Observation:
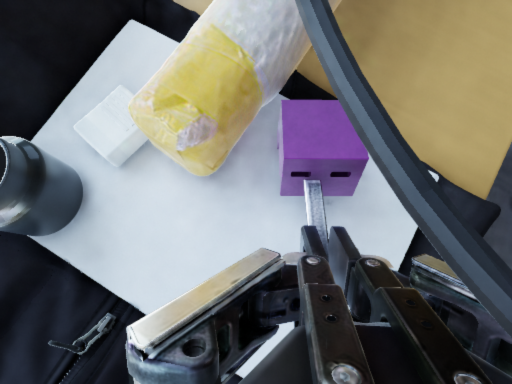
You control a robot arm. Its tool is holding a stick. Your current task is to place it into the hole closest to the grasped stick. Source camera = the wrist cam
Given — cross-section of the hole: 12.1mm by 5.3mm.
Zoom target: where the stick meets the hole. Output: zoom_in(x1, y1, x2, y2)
zoom_in(250, 150, 350, 250)
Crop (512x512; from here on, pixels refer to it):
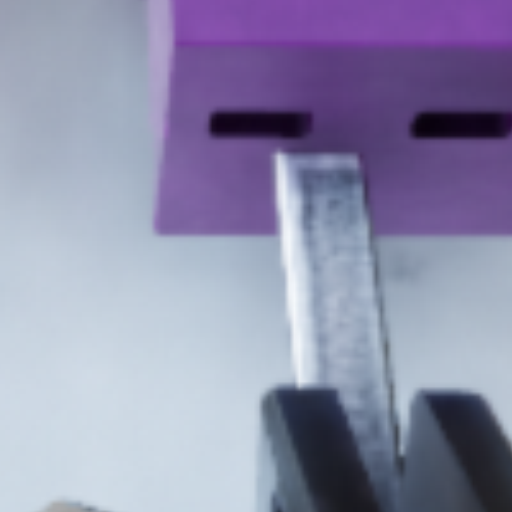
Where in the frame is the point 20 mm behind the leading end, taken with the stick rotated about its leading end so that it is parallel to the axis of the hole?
(331,303)
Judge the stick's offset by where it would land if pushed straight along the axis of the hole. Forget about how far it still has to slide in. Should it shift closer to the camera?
Yes
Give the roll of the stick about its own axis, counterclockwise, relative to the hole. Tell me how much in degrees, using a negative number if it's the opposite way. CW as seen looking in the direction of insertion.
0
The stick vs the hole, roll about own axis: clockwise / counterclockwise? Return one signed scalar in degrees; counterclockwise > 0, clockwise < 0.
0
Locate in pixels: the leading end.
(317,157)
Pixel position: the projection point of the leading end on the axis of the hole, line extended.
(261,144)
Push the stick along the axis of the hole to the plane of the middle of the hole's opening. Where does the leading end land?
(315,137)
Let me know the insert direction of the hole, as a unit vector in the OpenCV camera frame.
[0.01, -0.84, 0.55]
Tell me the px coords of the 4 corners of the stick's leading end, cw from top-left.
(274,147), (364,148), (360,167), (271,167)
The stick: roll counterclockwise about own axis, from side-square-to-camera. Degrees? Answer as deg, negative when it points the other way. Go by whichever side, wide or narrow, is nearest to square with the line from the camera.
-11
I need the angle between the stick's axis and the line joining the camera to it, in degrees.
54
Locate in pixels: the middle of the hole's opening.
(260,124)
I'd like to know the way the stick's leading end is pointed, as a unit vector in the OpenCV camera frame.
[0.01, -0.82, 0.57]
